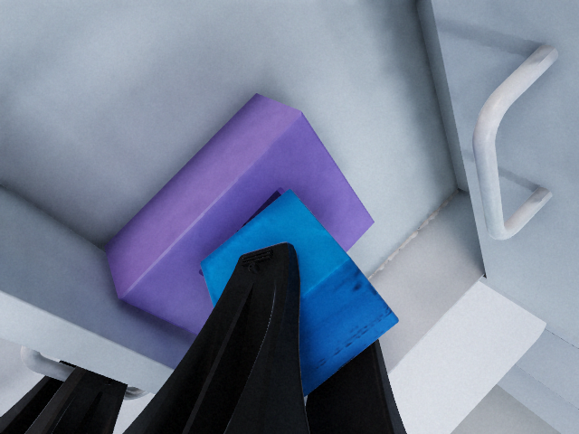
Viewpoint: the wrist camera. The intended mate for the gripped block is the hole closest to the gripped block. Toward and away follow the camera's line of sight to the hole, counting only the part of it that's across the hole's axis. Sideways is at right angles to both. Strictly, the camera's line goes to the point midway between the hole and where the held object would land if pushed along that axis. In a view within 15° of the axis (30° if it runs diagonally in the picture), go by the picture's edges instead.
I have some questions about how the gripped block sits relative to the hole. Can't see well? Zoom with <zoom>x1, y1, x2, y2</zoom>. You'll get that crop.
<zoom>90, 100, 380, 390</zoom>
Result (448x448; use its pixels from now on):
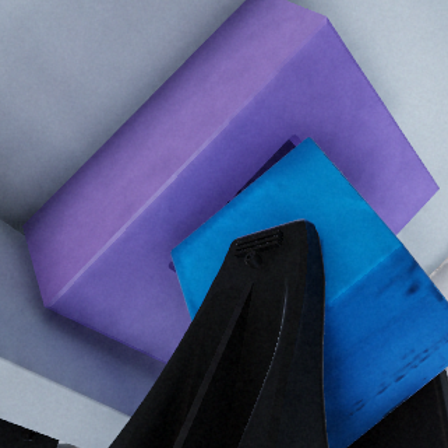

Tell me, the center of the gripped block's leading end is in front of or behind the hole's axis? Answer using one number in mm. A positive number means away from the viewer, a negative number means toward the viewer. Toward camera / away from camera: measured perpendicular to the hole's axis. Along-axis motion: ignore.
-6.4

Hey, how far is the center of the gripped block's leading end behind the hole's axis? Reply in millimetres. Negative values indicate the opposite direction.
-6.4

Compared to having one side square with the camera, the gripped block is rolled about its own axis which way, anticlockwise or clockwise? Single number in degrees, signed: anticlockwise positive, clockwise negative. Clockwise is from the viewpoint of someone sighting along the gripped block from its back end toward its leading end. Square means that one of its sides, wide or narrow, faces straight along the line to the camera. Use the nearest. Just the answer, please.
11.2

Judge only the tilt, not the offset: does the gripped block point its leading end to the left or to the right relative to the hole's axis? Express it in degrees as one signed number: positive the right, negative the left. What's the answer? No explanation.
8.7

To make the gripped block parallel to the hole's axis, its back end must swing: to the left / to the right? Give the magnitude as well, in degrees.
8.7° right

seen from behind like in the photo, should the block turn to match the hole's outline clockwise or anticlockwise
anticlockwise
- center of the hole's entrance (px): (280, 242)
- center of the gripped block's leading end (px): (286, 239)
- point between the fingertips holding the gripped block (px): (345, 285)
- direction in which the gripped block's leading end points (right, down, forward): [-0.38, -0.51, 0.77]
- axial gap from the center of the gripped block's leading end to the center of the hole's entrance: 7.5 mm
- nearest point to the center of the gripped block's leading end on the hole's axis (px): (292, 254)
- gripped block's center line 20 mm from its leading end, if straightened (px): (323, 278)
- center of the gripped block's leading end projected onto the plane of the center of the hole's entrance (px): (274, 227)
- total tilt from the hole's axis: 9.0°
